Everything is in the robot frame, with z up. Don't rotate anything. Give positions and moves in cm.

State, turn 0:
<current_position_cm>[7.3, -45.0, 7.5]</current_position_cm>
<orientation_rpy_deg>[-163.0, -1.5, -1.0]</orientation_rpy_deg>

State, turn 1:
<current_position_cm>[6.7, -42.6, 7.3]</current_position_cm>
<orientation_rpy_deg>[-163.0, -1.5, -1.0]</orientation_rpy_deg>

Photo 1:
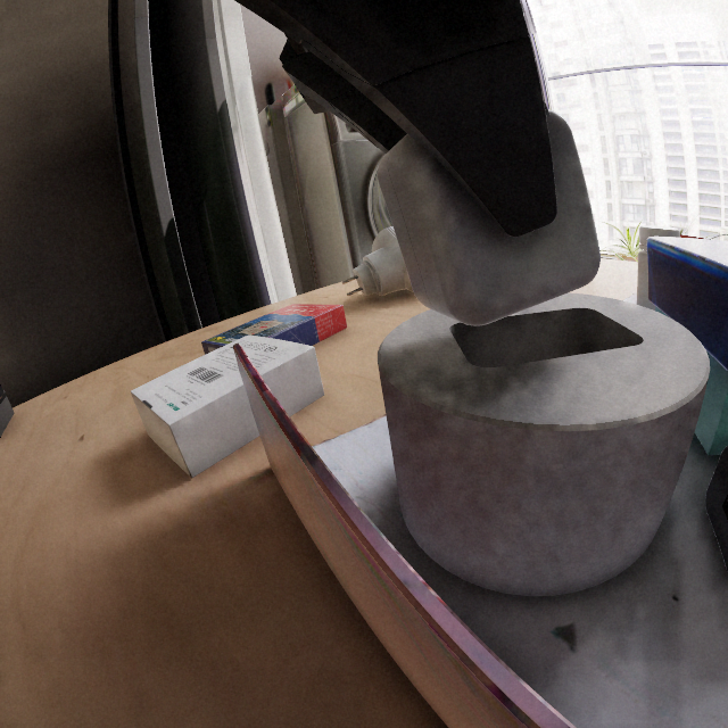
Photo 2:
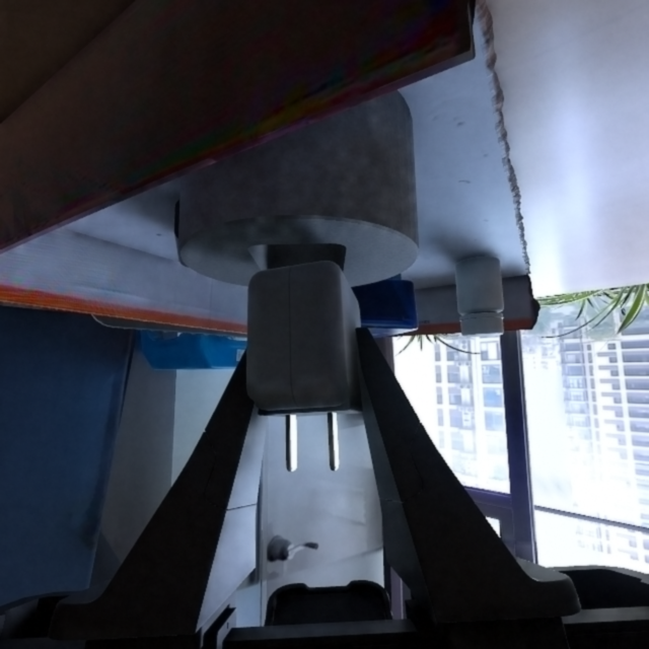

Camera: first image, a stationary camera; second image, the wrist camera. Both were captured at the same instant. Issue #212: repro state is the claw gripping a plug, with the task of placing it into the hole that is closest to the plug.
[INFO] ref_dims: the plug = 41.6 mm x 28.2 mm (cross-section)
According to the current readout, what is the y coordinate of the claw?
-42.6 cm

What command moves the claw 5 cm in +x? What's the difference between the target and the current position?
[5.0, 0.0, 0.0]

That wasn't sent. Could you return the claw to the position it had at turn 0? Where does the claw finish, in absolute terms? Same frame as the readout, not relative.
[7.3, -45.0, 7.5]

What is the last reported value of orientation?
[-163.0, -1.5, -1.0]
